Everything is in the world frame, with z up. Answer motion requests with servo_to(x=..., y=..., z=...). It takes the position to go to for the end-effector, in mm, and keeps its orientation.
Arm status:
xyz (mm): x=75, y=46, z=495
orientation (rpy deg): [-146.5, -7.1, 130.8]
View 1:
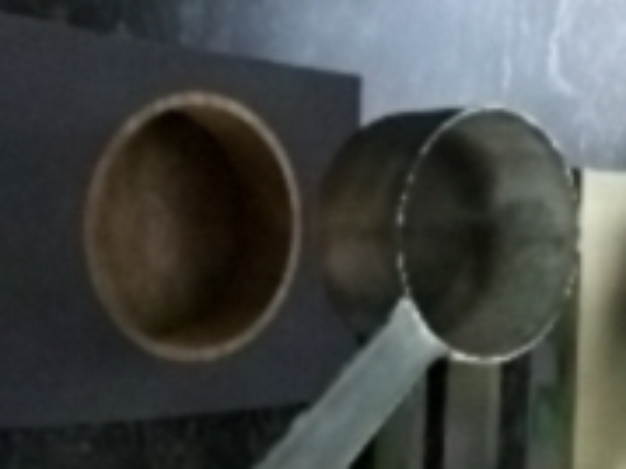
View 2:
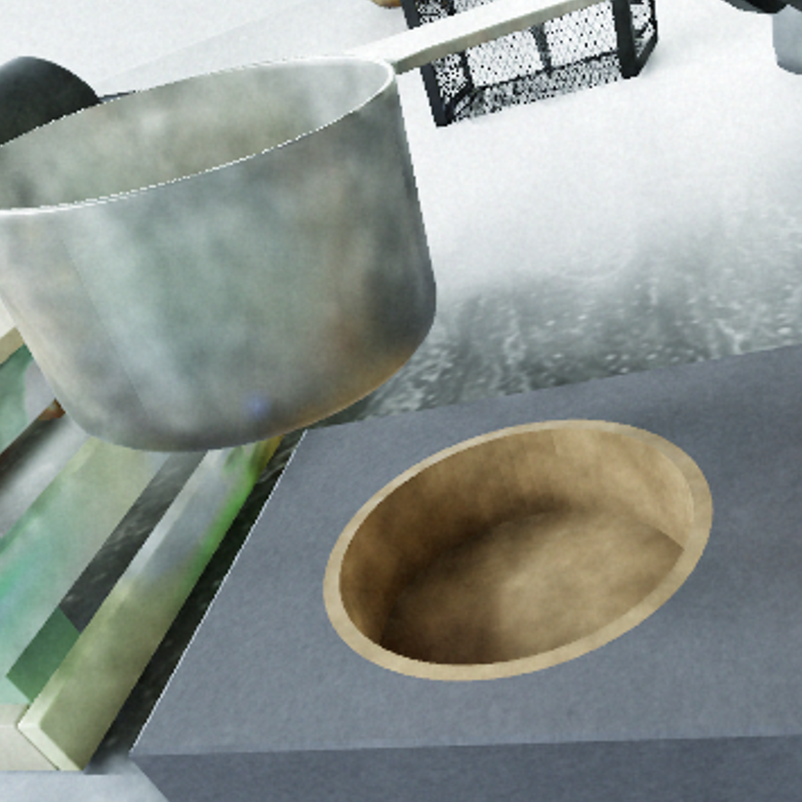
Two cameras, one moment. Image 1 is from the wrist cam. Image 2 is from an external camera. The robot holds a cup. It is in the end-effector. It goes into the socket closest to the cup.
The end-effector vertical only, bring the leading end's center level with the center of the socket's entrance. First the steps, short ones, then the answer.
Now at x=75, y=46, z=495
Move by x=0, y=0, z=-30
x: 75 + 0 = 75
y: 46 + 0 = 46
z: 495 - 30 = 465
So: servo_to(x=75, y=46, z=465)
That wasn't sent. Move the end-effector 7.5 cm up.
servo_to(x=75, y=46, z=570)
